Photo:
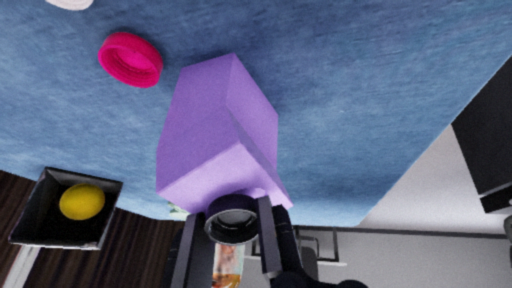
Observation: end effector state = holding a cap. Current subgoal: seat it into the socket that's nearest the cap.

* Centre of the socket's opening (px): x=243, y=205

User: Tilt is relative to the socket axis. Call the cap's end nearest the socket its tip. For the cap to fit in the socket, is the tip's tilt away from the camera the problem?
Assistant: Yes

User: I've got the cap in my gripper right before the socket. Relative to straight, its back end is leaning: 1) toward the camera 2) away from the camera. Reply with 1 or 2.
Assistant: 1
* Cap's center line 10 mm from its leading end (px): x=234, y=228
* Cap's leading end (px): x=234, y=211

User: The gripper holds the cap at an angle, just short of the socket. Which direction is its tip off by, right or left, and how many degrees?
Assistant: Right, 12 degrees

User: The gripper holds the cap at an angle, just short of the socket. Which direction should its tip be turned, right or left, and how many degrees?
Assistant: Left, 12 degrees

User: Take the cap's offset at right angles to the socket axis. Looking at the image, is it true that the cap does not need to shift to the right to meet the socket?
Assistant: No
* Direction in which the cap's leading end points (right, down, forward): [-0.09, -0.57, 0.82]
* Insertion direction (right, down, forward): [-0.30, -0.63, 0.72]

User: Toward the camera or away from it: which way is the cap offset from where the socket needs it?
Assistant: Toward
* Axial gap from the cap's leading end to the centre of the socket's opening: 3.3 mm
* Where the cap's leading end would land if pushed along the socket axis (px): x=233, y=206
